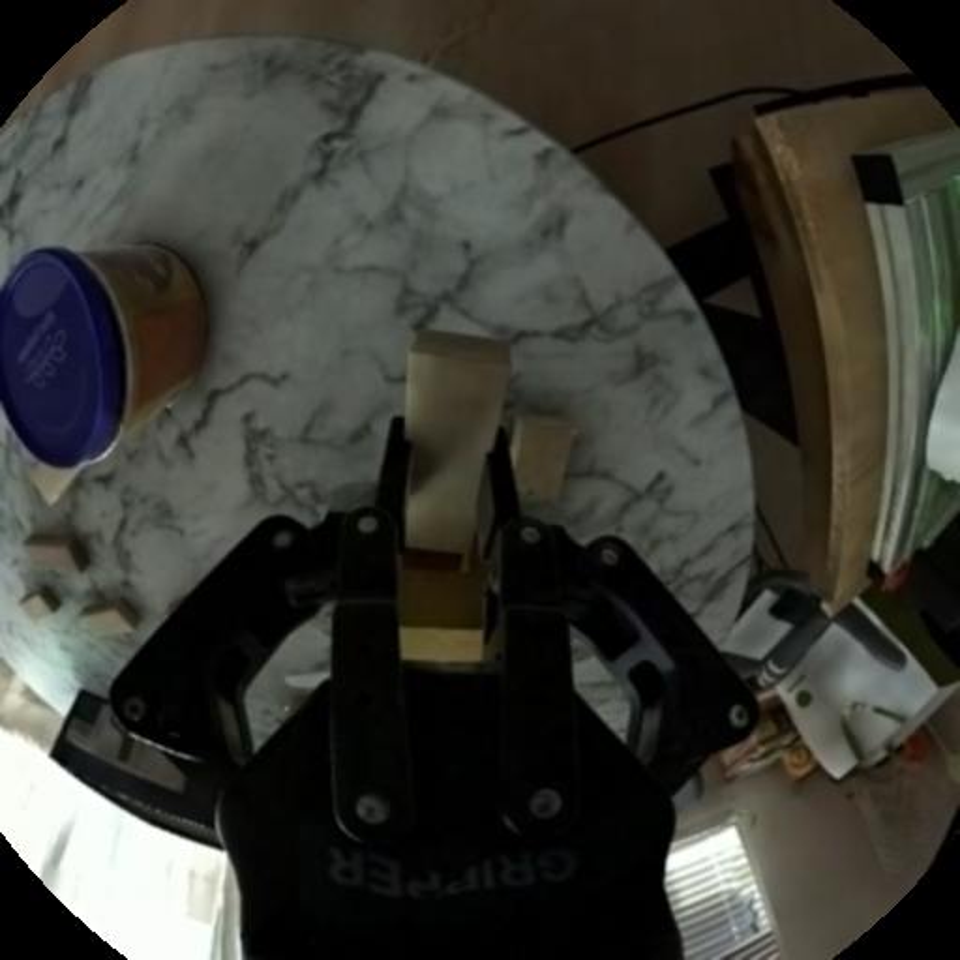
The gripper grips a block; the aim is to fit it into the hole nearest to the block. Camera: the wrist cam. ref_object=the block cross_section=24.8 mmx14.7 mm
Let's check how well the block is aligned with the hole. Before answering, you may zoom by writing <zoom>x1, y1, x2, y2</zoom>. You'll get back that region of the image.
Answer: <zoom>290, 230, 630, 570</zoom>
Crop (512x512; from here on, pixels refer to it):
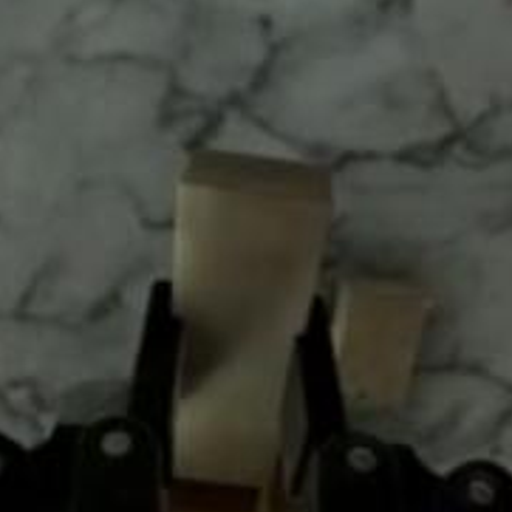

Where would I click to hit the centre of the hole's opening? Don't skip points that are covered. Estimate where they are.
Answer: (217, 485)

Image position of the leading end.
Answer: (221, 460)

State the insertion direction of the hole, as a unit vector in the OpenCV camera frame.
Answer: [-0.16, 0.69, 0.71]

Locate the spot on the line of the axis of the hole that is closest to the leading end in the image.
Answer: (219, 470)

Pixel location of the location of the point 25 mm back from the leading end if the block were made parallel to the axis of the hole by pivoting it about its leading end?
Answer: (231, 392)

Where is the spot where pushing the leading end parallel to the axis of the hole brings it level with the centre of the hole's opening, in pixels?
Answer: (219, 475)

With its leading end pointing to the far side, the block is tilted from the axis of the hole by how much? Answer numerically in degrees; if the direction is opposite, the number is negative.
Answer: -3

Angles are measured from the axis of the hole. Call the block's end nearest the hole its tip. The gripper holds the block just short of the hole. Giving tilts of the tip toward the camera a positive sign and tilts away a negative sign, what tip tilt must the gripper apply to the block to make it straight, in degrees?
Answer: -3°

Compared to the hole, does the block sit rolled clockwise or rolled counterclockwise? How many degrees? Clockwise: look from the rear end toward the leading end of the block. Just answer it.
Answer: 5 degrees clockwise

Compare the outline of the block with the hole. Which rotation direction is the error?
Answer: Clockwise

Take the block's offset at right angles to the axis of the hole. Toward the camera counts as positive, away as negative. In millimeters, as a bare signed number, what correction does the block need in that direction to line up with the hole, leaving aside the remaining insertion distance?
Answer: 3

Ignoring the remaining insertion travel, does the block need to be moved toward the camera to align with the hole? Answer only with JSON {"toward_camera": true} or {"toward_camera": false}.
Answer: {"toward_camera": true}

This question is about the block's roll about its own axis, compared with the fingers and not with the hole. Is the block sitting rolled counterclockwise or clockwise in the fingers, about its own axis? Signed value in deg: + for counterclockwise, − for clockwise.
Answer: -5
